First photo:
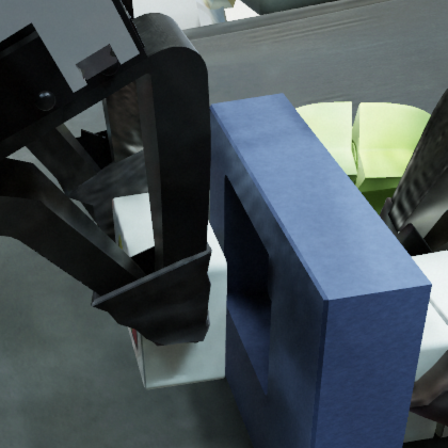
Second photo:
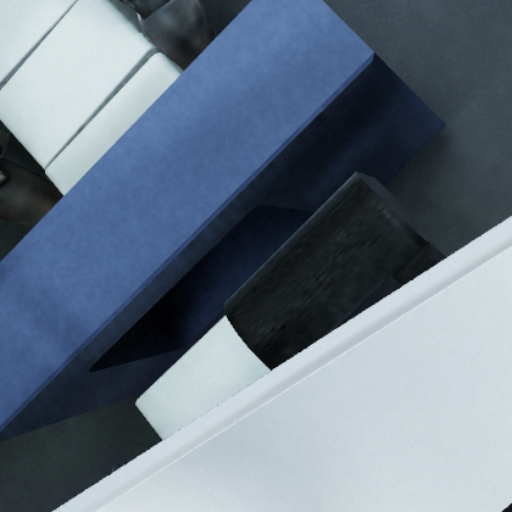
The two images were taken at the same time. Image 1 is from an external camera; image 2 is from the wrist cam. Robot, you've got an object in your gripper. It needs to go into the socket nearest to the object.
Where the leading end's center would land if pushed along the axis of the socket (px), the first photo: (246, 275)
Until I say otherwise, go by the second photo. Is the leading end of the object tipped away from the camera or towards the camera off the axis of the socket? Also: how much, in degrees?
Away, 1°
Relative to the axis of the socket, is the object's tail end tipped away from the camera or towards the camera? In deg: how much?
Towards, 1°
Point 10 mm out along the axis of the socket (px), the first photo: (207, 289)
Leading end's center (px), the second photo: (244, 324)
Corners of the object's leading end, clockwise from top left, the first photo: (192, 183), (228, 260), (225, 381), (192, 297)
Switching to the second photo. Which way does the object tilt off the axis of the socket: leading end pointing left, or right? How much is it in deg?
Right, 1°
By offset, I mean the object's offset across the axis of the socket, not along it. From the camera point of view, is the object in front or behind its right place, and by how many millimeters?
In front, 2.9 mm
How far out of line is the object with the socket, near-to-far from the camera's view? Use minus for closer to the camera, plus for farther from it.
-2.9 mm
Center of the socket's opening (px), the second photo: (214, 285)
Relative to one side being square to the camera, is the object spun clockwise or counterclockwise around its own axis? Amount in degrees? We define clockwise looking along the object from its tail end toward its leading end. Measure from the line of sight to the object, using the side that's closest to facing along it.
Counterclockwise, 18°
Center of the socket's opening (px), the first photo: (245, 283)
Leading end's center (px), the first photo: (208, 280)
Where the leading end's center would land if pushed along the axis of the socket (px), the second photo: (210, 284)
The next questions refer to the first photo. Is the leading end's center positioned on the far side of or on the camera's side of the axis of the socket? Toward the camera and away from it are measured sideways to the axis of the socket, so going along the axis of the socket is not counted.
Camera's side
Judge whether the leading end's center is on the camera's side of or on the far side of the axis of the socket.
Camera's side
